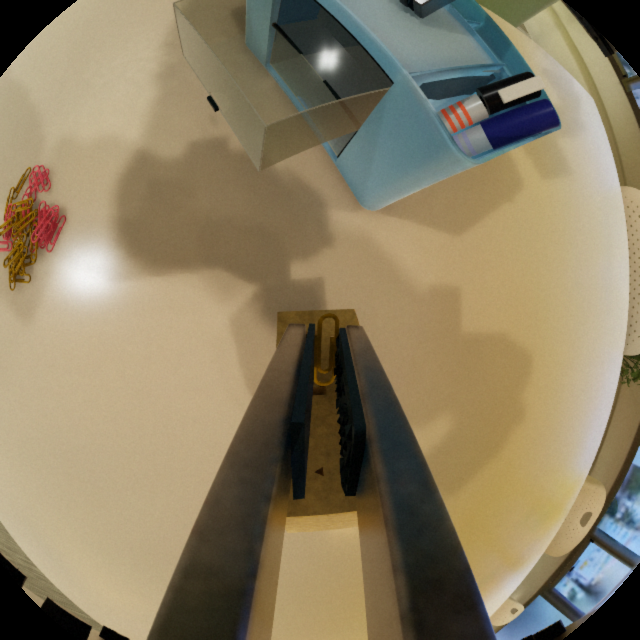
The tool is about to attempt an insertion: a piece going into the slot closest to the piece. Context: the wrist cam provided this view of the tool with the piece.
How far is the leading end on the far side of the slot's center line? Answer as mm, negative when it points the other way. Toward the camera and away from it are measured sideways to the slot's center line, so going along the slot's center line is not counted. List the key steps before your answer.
Leading end at (323, 385), slot at (312, 391)
Gap along the axis ≈ 2.8 mm
Pushed straight in, it lands at (323, 390)
Its miss has a component of 1.7 px away from the camera
Scale that way ≈ 2.16 px/mm
Offset = 1.7 / 2.16 = 0.8 mm
So: 0.8

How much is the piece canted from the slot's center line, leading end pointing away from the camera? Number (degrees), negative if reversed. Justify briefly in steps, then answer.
Leading end at (323, 385)
20 mm back along its center line: (325, 339)
If it were straight, that would be at (326, 347)
The difference has a component of 8.7 px away from the camera
At about 2.2 px/mm, that's 8.7 / 2.2 = 4.0 mm
Its tail end leans asin(4.0 / 20) = 12° that way, so its leading end points towards the camera
So: -12

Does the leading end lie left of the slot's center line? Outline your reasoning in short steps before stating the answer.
Leading end at (323, 385), slot at (312, 391)
Gap along the axis ≈ 2.8 mm
Pushed straight in, it lands at (323, 390)
Its miss has a component of 11.6 px right
Scale that way ≈ 2.7 px/mm
Offset = 11.6 / 2.7 = 4.3 mm
So: no

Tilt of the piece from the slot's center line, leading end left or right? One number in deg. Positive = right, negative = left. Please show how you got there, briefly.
Leading end at (323, 385)
20 mm back along its center line: (325, 339)
If it were straight, that would be at (326, 347)
The difference has a component of 0.6 px left
At about 3.14 px/mm, that's 0.6 / 3.14 = 0.2 mm
Its tail end leans asin(0.2 / 20) = 1° that way, so its leading end points right
So: 1
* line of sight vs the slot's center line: 36 deg
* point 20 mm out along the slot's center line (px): (312, 354)
